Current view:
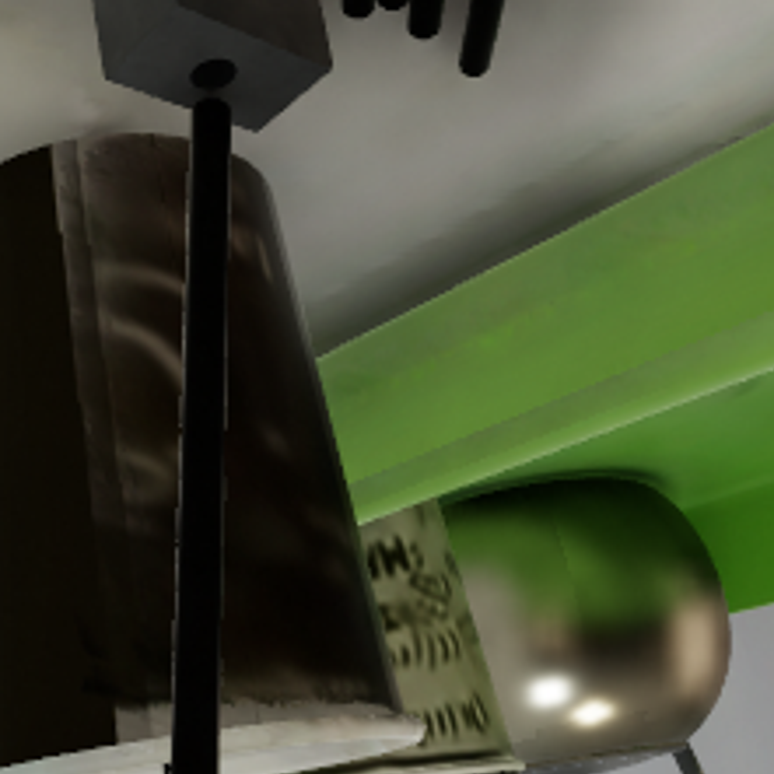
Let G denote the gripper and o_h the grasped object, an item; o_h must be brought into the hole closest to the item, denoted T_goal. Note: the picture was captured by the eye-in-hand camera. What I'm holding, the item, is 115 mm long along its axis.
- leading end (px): [211, 112]
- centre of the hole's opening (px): [213, 74]
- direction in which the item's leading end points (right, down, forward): [0.02, -0.95, 0.31]
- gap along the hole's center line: 2.3 mm
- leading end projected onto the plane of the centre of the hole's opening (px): [207, 92]
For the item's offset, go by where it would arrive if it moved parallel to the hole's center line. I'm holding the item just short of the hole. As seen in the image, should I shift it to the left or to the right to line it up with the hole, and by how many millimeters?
To the right, 0.9 mm
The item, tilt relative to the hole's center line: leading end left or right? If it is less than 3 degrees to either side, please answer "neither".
right
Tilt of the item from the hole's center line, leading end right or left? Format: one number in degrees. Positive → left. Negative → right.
-9.3
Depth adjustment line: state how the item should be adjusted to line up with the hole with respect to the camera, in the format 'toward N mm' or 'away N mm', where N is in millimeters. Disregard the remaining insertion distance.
toward 2.8 mm
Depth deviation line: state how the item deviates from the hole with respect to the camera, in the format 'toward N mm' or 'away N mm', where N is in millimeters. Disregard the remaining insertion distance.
away 2.8 mm
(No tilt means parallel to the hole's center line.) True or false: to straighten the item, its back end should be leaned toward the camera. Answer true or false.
false
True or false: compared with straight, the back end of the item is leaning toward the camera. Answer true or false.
true
